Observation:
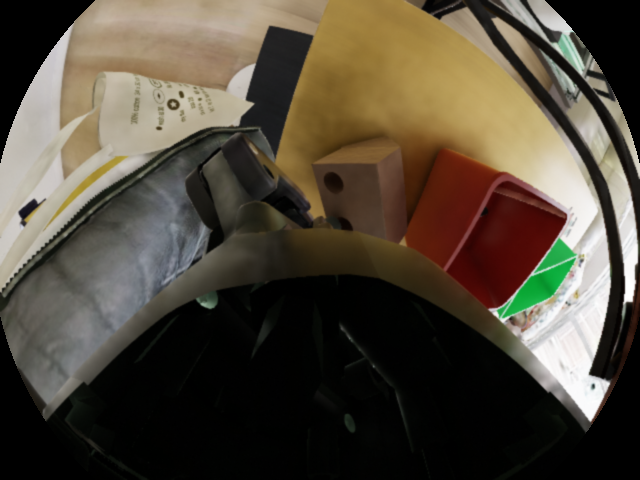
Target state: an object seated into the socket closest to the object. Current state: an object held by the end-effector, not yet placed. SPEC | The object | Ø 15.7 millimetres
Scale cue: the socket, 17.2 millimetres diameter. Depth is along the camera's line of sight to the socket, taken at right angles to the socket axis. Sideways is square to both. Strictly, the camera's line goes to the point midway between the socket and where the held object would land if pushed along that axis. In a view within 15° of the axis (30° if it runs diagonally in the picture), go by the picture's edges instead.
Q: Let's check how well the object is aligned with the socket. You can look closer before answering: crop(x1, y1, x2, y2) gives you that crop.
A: crop(300, 180, 400, 280)
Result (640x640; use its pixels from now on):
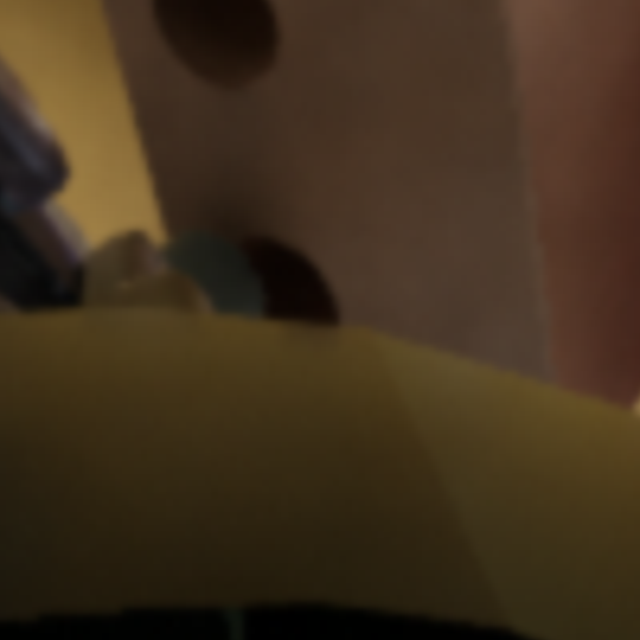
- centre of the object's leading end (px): (215, 280)
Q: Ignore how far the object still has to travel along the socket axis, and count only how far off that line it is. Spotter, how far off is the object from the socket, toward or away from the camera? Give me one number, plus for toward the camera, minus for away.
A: -4.7 mm
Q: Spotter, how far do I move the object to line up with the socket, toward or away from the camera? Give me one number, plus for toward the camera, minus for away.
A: +4.7 mm
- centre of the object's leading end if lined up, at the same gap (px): (271, 305)
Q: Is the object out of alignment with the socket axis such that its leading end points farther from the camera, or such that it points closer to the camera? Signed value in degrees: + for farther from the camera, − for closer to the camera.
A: 5
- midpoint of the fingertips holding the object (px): (129, 361)
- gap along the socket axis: 1.8 mm
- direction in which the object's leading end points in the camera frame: [0.56, -0.54, 0.63]
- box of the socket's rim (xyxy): [221, 237, 339, 355]
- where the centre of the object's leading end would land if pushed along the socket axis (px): (224, 273)
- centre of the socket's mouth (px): (279, 297)
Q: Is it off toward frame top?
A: Yes
